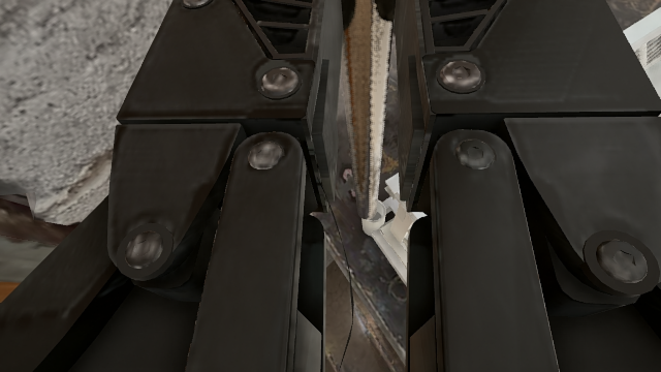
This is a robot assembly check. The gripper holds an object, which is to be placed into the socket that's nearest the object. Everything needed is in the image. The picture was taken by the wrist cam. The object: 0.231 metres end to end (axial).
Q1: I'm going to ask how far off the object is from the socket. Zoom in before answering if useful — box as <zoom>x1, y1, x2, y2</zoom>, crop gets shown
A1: <zoom>310, 140, 420, 250</zoom>
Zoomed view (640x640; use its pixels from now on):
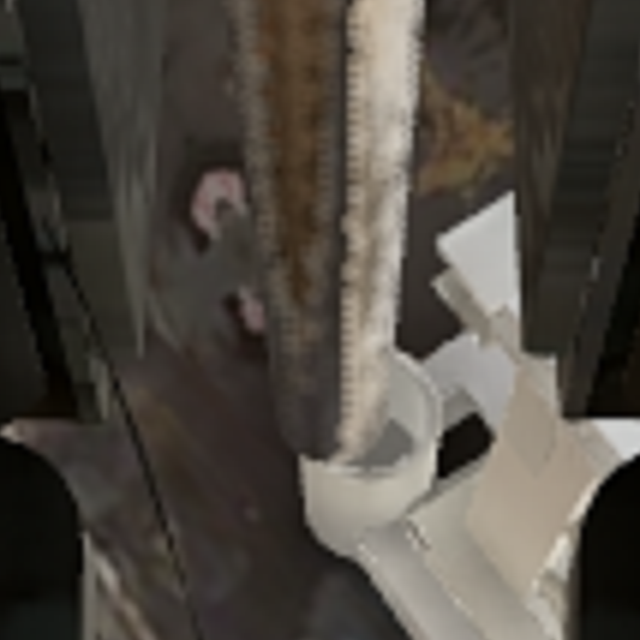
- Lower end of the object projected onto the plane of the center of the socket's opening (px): [331, 413]
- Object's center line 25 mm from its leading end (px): [330, 360]
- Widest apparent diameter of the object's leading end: 112 px
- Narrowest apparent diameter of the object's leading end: 107 px
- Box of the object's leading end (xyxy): [275, 356, 387, 464]
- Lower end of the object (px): [331, 409]
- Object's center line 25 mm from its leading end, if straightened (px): [329, 356]
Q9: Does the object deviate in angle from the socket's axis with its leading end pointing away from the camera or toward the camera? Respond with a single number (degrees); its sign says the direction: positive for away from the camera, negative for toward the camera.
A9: 1
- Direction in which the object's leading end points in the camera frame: [0.11, 0.32, 0.94]
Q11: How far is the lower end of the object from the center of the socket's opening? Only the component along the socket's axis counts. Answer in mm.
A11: Unclear at this size: about 0 to 14 mm. A closer look would settle it.
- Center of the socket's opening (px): [369, 413]
